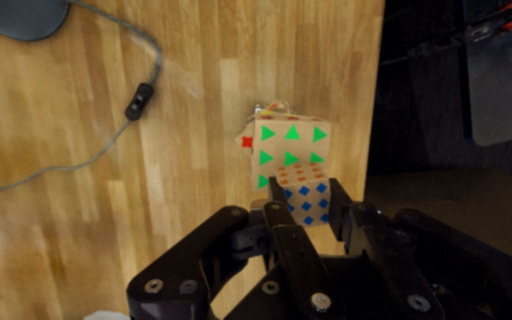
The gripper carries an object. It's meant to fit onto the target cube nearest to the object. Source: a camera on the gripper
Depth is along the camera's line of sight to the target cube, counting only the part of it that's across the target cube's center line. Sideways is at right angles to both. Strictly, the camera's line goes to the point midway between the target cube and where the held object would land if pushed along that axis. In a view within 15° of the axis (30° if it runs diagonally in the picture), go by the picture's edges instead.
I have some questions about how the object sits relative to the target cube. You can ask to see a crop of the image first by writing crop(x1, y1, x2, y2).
crop(200, 50, 380, 230)
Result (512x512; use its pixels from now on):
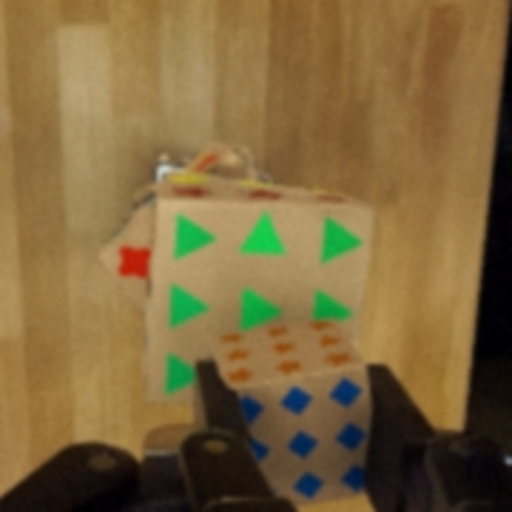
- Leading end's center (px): [279, 381]
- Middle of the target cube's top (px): [256, 309]
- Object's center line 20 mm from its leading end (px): [293, 420]
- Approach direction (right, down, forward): [0.02, -0.26, 0.96]
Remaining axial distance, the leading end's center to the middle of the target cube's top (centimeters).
Hard to tell from this far: about 1.30 to 3.40 cm. A closer look would help.
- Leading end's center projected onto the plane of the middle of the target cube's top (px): [271, 359]
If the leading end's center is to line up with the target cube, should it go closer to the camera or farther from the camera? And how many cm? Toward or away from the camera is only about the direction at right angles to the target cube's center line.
1.42 cm closer
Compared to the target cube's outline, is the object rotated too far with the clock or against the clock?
against
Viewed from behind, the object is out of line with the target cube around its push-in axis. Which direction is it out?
Counterclockwise
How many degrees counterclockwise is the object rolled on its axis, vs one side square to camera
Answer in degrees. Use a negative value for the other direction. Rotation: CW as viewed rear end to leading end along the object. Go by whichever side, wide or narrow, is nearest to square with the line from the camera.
-12.0
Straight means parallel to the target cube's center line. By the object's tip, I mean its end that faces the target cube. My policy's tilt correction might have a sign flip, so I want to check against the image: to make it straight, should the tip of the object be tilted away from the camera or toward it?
The tip should be tilted away from the camera.
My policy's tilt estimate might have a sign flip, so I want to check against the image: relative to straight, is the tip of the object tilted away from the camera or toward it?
The tip is tilted toward the camera.
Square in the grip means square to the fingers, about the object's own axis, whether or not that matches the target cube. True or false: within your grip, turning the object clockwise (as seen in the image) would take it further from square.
False
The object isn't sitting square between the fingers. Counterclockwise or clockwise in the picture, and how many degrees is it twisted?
Counterclockwise, 11.0°
